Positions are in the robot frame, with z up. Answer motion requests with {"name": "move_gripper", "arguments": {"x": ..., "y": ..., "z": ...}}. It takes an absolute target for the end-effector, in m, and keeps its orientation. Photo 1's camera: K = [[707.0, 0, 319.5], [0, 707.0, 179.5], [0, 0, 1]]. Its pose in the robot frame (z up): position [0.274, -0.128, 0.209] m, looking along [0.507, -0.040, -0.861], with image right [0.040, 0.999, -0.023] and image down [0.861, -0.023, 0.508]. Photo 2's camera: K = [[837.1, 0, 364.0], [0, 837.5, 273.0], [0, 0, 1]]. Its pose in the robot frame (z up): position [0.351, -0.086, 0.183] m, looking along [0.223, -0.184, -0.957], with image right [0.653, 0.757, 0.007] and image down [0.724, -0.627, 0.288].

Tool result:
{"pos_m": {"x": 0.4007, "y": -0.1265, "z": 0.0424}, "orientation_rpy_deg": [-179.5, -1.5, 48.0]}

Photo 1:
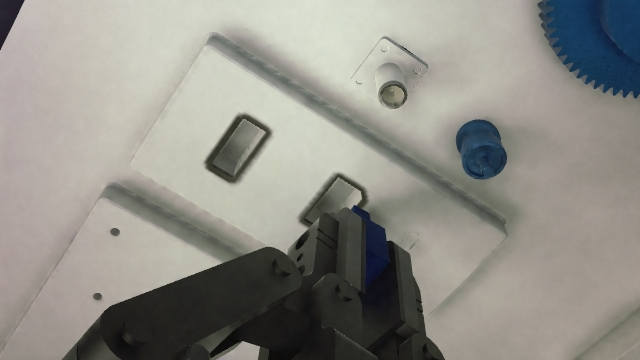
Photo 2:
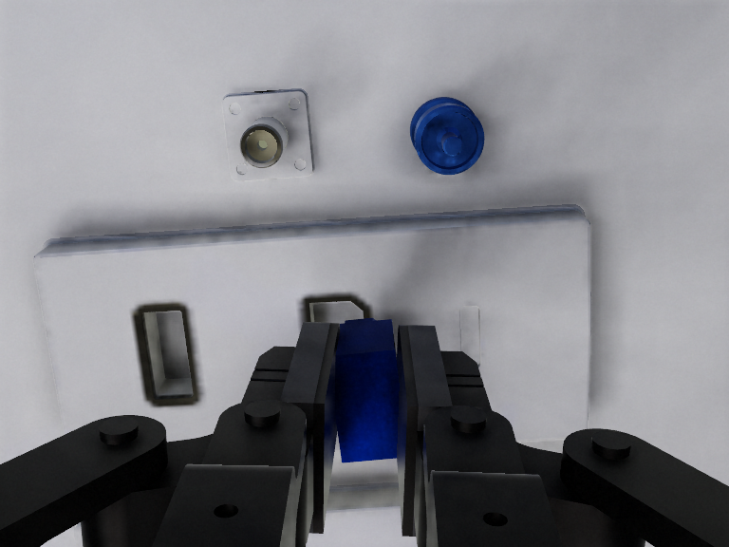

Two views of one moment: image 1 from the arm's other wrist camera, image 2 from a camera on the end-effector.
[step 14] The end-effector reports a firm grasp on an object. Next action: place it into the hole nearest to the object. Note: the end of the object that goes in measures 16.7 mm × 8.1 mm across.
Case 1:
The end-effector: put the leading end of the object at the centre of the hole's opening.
{"name": "move_gripper", "arguments": {"x": 0.3969, "y": -0.1313, "z": 0.0358}}
